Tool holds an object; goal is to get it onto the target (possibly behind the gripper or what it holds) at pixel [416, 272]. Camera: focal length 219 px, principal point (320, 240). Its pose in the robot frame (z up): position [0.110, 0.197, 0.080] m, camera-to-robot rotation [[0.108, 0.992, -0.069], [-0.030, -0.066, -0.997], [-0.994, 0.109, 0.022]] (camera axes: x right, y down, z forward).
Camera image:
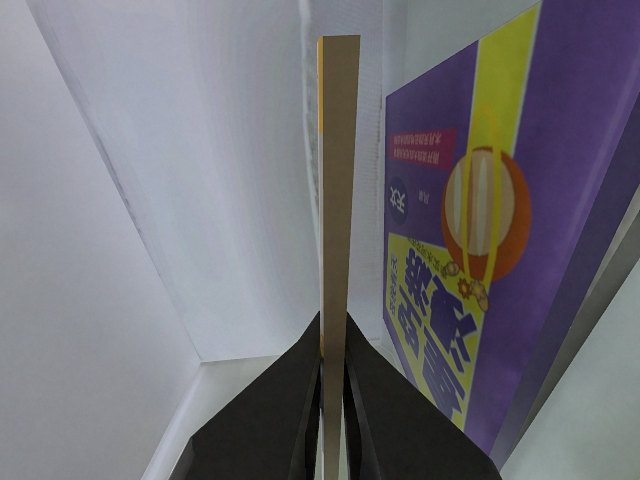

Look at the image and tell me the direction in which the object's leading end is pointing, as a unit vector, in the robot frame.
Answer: [0.13, 0.03, -0.99]
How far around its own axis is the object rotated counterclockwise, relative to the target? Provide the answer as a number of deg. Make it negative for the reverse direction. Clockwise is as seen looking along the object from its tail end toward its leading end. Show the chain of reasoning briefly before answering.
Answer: Across its leading end, its midline runs from (335, 387) to (343, 104)
Matched to the target, that would run from (335, 385) to (344, 104)
So it's rolled about 1° counterclockwise
Final answer: +1
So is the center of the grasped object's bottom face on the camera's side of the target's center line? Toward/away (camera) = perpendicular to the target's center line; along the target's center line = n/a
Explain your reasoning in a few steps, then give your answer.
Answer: Leading end at (338, 286), target at (416, 272)
Gap along the axis ≈ 48.8 mm
Pushed straight on, it lands at (410, 278)
Its miss has a component of 7.3 px away from the camera
Scale that way ≈ 0.58 px/mm
Offset = 7.3 / 0.58 = 12.6 mm
Final answer: No
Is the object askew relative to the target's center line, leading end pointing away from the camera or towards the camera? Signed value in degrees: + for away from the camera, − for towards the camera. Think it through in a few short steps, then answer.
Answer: If it were straight, the object would be seen about 88° from end-on
It's seen about 88° from end-on
Its tail end leans 88 - 88 = 0°
Final answer: 0
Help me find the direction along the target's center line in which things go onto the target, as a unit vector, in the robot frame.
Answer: [0.00, 0.00, -1.00]
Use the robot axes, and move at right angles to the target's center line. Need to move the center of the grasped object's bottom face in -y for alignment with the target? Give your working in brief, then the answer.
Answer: Move down in the image ≈ -3.2 mm, along [0.99, 0.14, 0.00]
Move away from the camera ≈ -12.5 mm, along [0.14, -0.99, 0.00]
y: -3.2 × 0.14 + -12.5 × -0.99 = 11.9 mm
Final answer: No
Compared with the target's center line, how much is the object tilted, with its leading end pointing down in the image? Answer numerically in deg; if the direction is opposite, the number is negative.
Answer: +7
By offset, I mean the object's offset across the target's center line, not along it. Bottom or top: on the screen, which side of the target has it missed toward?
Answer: bottom
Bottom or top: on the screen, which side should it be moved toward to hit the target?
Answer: top
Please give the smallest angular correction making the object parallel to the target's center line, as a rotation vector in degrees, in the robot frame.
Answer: [-2, 7, 0]
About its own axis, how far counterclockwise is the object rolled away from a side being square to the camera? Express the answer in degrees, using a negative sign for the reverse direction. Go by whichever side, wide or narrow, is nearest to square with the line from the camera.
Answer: -35
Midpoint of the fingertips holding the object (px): (333, 320)
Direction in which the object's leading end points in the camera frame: [1.00, 0.02, -0.06]
